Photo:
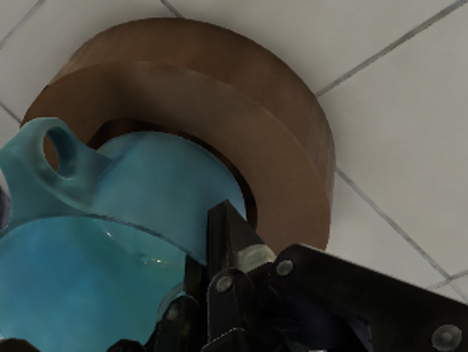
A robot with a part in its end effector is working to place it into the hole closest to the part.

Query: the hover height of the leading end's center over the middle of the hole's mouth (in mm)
3.0 mm
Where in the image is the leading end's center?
(164, 195)
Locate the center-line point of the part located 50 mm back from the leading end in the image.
(126, 289)
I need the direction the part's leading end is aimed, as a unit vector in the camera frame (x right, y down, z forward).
[0.29, -0.46, 0.84]
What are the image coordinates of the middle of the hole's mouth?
(161, 202)
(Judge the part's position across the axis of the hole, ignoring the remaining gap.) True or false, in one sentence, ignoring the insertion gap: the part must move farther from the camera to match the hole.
True, it must move farther from the camera.
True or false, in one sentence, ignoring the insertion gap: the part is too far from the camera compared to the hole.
False, it is not too far from the camera.
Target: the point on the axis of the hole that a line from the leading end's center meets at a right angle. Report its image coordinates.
(159, 207)
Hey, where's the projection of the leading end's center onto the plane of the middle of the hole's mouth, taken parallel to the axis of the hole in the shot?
(166, 190)
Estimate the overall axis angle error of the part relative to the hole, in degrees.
1°
